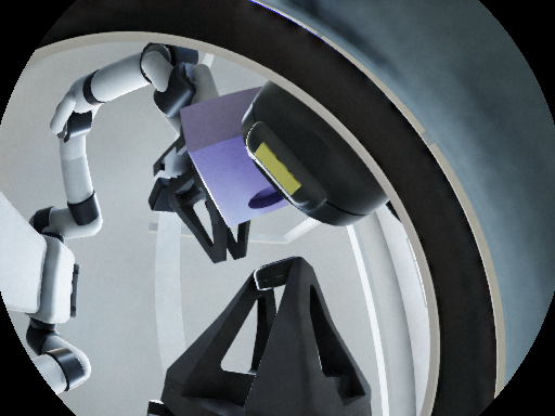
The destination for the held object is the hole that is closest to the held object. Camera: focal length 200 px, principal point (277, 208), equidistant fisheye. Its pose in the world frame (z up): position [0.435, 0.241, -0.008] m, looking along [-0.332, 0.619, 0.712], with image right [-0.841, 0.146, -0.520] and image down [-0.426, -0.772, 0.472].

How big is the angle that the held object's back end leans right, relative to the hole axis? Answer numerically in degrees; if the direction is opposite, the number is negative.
-6
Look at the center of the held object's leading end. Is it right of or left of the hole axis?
Left
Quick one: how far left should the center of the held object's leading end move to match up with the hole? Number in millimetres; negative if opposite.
-13
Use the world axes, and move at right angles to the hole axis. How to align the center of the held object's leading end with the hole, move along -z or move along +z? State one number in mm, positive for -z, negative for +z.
7
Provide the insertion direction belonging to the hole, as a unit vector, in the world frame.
[0.61, 0.79, 0.00]
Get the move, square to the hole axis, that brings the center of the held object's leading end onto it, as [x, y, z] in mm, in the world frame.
[-8.2, 6.3, -7.3]
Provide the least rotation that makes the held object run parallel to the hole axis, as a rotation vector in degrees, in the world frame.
[4, -3, -4]
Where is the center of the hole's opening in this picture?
(272, 196)
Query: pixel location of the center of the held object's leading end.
(277, 260)
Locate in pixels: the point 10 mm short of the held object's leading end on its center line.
(282, 277)
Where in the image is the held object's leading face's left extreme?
(255, 267)
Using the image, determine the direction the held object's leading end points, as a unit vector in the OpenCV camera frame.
[-0.30, -0.92, 0.27]
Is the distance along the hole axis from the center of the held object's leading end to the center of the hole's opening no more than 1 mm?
No
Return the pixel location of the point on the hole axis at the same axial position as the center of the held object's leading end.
(297, 251)
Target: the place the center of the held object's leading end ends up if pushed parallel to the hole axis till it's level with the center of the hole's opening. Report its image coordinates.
(253, 204)
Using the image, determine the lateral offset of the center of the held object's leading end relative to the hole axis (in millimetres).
13 mm
